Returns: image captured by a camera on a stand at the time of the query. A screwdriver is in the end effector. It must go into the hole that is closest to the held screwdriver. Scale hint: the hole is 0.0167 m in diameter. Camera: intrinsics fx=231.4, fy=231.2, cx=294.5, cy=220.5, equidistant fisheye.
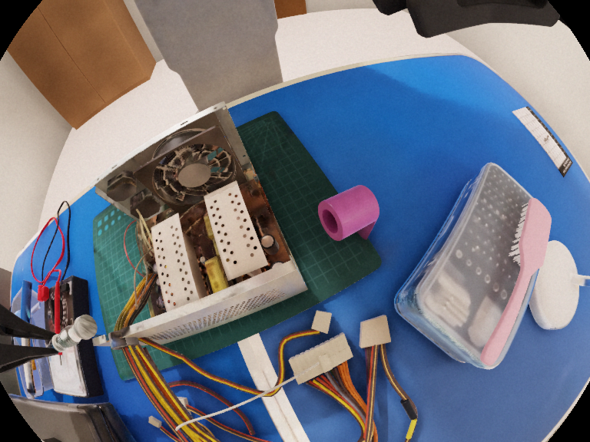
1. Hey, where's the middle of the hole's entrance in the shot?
(329, 221)
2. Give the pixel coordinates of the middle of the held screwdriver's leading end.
(88, 325)
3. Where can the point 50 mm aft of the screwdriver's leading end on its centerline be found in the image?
(67, 337)
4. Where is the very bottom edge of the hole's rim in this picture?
(335, 233)
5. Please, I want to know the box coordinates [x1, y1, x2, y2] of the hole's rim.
[322, 209, 337, 233]
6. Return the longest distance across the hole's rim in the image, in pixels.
27 px
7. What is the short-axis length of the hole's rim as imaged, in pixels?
11 px
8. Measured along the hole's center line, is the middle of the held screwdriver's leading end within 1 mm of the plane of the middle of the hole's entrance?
No
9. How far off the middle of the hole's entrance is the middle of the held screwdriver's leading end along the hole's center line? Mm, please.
172.2 mm
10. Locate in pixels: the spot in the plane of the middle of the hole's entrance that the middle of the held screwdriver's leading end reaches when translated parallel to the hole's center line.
(326, 215)
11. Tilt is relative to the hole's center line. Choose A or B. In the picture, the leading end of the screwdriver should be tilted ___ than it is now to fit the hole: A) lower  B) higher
A
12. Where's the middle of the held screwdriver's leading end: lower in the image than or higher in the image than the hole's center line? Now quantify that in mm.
Higher, 4.5 mm
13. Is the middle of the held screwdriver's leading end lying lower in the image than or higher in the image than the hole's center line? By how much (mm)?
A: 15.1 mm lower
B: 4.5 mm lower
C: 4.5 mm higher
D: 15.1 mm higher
C
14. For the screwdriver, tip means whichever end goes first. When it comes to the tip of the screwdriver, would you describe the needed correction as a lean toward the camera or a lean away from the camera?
Away
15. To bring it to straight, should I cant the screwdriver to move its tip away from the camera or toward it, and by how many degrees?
Tip away from the camera, 24°
